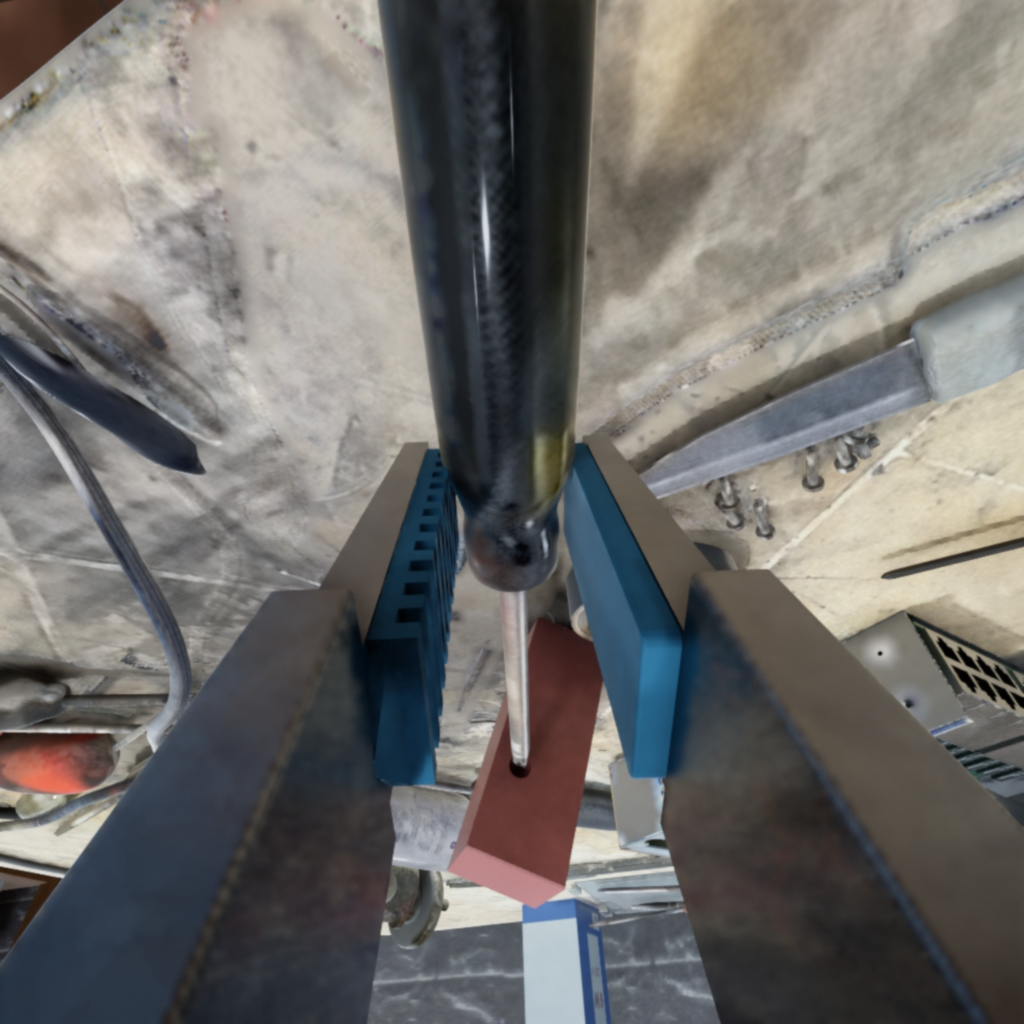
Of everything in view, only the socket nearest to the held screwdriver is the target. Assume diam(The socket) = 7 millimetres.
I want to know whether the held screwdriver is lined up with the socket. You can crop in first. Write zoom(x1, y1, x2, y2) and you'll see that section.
zoom(480, 680, 590, 790)
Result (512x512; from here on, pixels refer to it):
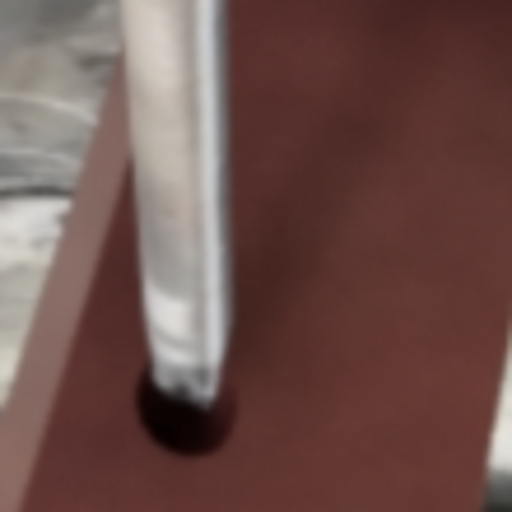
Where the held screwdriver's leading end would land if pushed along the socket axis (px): [183, 405]
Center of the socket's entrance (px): [187, 401]
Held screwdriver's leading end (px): [192, 392]
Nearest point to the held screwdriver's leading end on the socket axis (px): [196, 388]
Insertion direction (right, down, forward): [-0.27, 0.67, 0.69]
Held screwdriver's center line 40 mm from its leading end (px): [181, 123]
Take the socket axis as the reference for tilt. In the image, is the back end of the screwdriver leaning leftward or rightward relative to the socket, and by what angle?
Leftward, 17°
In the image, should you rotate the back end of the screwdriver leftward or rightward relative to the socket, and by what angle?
Rightward, 17°
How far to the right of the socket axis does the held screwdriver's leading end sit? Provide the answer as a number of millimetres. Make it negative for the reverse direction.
0
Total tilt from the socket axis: 17 degrees
